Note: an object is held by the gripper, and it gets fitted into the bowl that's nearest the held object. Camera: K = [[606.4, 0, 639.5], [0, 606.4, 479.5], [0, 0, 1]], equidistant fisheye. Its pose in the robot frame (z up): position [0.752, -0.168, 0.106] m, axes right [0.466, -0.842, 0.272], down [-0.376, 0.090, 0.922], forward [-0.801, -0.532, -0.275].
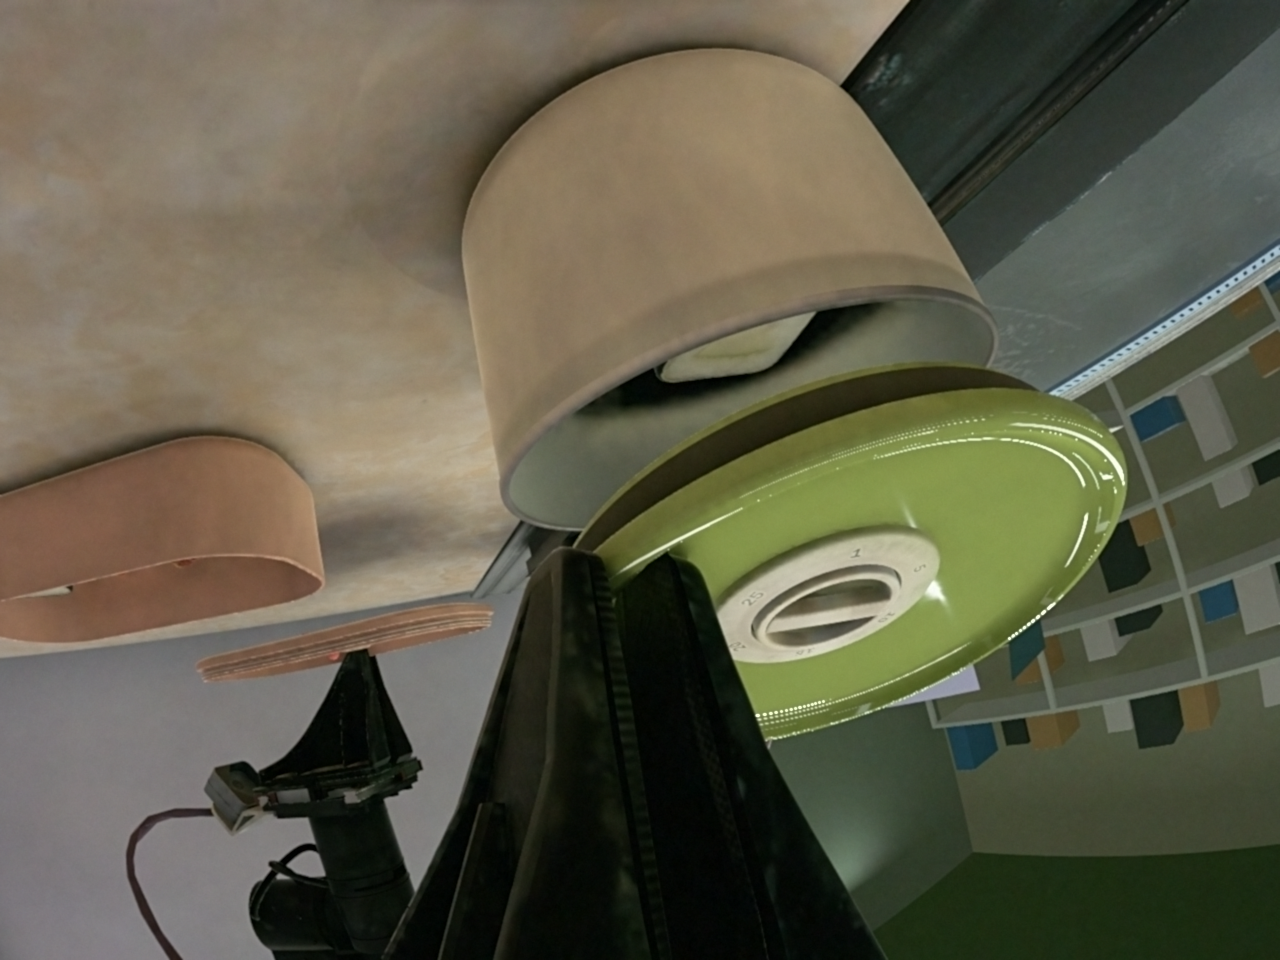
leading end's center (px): (829, 573)
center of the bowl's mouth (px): (759, 442)
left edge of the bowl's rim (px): (538, 522)
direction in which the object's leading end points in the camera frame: [-0.15, -0.75, 0.64]
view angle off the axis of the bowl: 74°
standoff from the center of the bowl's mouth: 33 mm
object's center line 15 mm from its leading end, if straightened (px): (852, 644)
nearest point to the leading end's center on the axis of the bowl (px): (807, 582)
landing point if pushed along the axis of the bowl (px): (777, 424)
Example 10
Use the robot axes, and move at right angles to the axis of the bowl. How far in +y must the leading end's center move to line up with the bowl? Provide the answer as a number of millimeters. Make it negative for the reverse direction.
-2
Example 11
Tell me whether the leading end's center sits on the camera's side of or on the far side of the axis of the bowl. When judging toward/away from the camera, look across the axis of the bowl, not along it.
camera's side
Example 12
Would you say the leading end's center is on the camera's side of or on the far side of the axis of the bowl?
camera's side
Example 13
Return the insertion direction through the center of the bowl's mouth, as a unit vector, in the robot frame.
[0.00, 0.00, -1.00]
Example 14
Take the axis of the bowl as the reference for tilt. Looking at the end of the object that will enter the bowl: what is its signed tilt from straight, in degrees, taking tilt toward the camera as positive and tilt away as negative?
-25°
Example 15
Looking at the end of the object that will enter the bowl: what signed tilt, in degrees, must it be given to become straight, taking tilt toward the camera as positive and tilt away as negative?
25°
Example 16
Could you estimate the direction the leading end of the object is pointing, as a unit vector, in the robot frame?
[-0.31, -0.28, -0.91]
